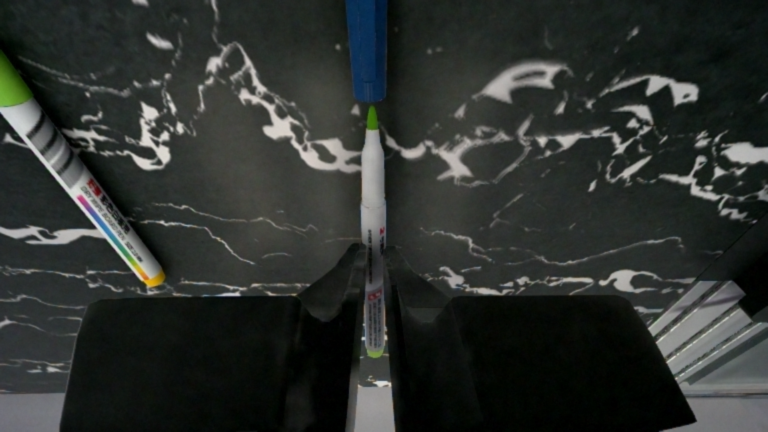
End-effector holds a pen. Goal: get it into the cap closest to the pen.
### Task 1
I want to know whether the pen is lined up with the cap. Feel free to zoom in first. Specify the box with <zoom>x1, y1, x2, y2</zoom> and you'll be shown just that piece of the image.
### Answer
<zoom>310, 50, 440, 180</zoom>
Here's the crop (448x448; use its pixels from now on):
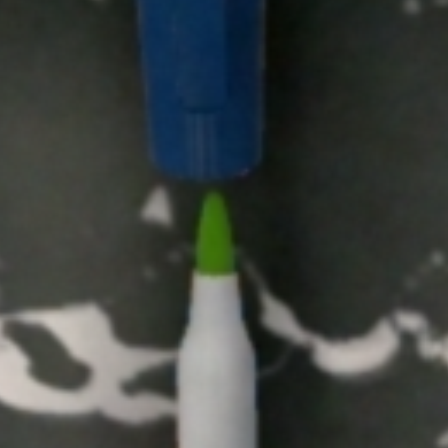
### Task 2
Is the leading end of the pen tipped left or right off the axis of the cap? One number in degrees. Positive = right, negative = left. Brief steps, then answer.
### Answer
Leading end at [214, 192]
20 mm back along its center line: [216, 386]
If it were straight, that would be at [220, 373]
The difference has a component of 4.2 px left
At about 9.54 px/mm, that's 4.2 / 9.54 = 0.4 mm
Its back end leans asin(0.4 / 20) = 1° that way, so its leading end points right
Final answer: 1
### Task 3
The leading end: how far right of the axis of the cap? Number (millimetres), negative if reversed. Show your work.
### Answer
Leading end at [214, 192], cap at [206, 156]
Gap along the axis ≈ 0.8 mm
Pushed straight in, it lands at [214, 184]
Its miss has a component of 6.4 px right
Scale that way ≈ 10.48 px/mm
Offset = 6.4 / 10.48 = 0.6 mm
Final answer: 0.6
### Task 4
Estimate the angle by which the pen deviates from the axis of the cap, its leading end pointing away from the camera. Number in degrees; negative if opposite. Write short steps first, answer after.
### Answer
Leading end at [214, 192]
20 mm back along its center line: [216, 386]
If it were straight, that would be at [220, 373]
The difference has a component of 14.2 px towards the camera
At about 5.31 px/mm, that's 14.2 / 5.31 = 2.7 mm
Its back end leans asin(2.7 / 20) = 8° that way, so its leading end points away from the camera
Final answer: 8
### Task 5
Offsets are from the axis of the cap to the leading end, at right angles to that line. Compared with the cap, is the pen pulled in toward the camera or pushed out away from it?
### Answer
Pulled in
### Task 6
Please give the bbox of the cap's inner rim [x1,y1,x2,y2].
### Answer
[159, 137, 254, 177]
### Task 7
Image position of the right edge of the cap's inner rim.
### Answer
[254, 155]
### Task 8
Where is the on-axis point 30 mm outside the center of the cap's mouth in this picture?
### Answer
[216, 411]
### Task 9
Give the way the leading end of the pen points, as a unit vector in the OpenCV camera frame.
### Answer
[0.01, -0.82, -0.58]
